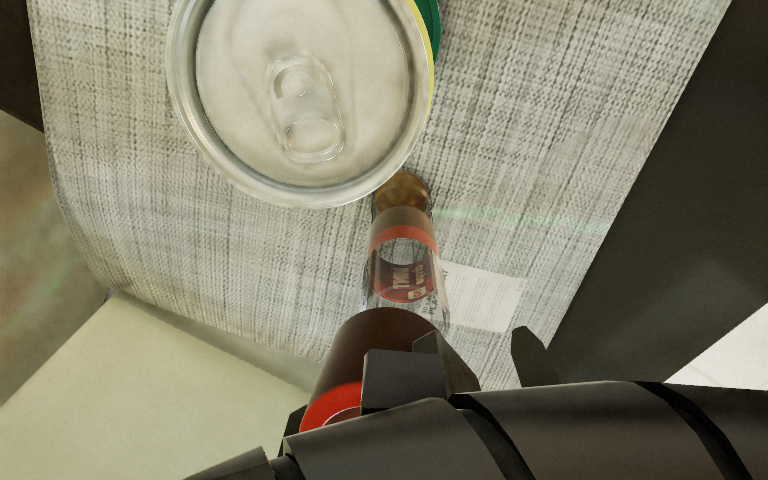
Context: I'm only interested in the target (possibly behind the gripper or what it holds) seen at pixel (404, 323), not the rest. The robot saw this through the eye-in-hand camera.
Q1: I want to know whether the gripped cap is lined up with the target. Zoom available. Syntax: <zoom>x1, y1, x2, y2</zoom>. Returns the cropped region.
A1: <zoom>270, 180, 520, 430</zoom>
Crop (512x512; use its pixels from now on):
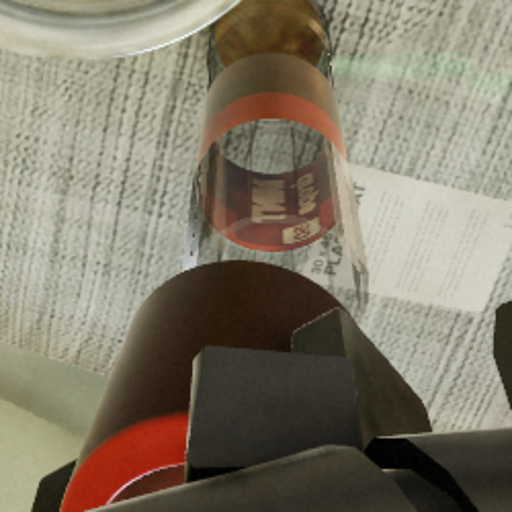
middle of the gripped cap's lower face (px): (246, 373)
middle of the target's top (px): (275, 293)
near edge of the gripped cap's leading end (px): (247, 258)
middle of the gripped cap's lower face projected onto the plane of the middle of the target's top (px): (247, 289)
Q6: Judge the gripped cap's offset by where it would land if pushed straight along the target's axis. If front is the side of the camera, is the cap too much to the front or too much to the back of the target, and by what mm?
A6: Too much to the front, 1 mm.
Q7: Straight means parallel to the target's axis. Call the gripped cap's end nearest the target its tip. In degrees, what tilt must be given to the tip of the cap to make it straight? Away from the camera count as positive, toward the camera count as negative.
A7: -10°
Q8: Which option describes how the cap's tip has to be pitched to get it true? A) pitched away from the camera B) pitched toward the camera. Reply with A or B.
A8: B
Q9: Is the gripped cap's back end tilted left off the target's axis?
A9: yes
